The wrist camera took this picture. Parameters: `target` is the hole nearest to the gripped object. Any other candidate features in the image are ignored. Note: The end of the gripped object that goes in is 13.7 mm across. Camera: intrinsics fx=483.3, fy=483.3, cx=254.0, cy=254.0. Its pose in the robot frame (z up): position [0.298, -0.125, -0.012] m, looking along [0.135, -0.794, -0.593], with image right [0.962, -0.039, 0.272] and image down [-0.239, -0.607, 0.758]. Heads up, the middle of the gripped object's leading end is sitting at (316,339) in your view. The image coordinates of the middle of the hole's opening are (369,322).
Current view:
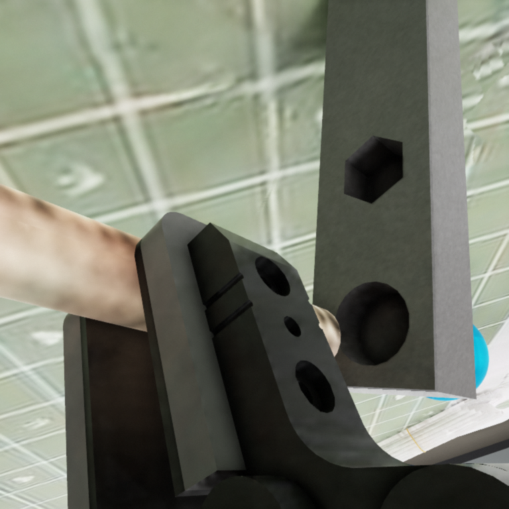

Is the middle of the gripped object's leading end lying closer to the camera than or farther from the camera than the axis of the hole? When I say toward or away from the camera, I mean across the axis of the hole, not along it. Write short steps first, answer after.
Leading end at (316,339), hole at (369,322)
Gap along the axis ≈ 6.1 mm
Pushed straight in, it lands at (332,343)
Its miss has a component of 30.5 px farther from the camera
Scale that way ≈ 3.76 px/mm
Offset = 30.5 / 3.76 = 8.1 mm
So: farther
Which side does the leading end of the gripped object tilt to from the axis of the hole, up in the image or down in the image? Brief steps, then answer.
Leading end at (316,339)
50 mm back along its center line: (122,278)
If it were straight, that would be at (118,287)
The difference has a component of 9.7 px up in the image
At about 6.59 px/mm, that's 9.7 / 6.59 = 1.5 mm
Its rear end leans asin(1.5 / 50) = 2° that way, so its leading end points down in the image
So: down
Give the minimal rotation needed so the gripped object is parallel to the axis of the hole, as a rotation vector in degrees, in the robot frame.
[1, 1, 1]
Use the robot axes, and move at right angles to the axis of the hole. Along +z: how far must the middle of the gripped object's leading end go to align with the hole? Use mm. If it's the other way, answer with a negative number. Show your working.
Move down in the image ≈ -6.8 mm, along [-0.51, -0.49, 0.70]
Move farther from the camera ≈ -8.1 mm, along [-0.51, -0.49, -0.71]
z: -6.8 × 0.7 + -8.1 × -0.71 = 1.0 mm
So: 1.0
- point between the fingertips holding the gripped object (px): (170,313)
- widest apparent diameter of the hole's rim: 85 px
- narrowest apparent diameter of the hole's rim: 73 px
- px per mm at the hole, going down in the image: 4.6
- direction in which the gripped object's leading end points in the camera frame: [0.68, 0.30, 0.67]
